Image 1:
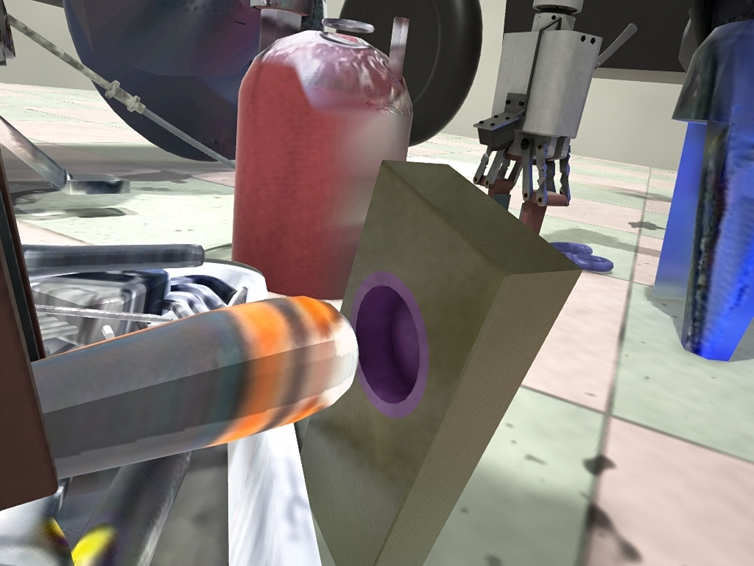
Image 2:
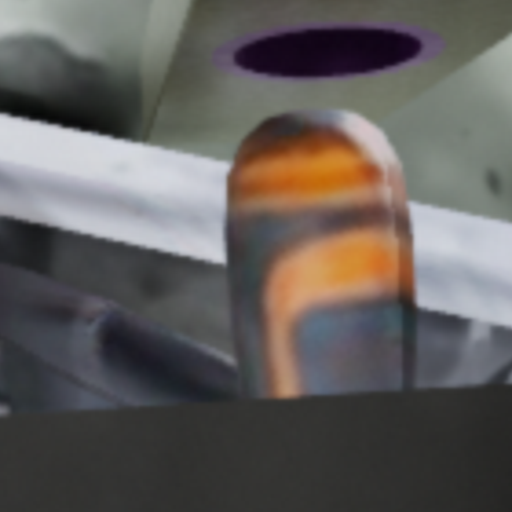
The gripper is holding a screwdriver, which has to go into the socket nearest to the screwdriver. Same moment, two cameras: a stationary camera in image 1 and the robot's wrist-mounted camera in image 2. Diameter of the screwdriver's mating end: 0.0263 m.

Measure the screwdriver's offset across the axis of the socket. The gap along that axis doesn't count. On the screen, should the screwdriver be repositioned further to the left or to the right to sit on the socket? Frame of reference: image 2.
It should be repositioned further to the right.
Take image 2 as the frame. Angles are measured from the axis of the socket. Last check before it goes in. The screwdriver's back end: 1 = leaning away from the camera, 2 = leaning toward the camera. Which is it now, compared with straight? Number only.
1
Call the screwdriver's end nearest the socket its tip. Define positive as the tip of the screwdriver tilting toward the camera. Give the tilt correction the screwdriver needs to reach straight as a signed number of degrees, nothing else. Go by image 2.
-6.8
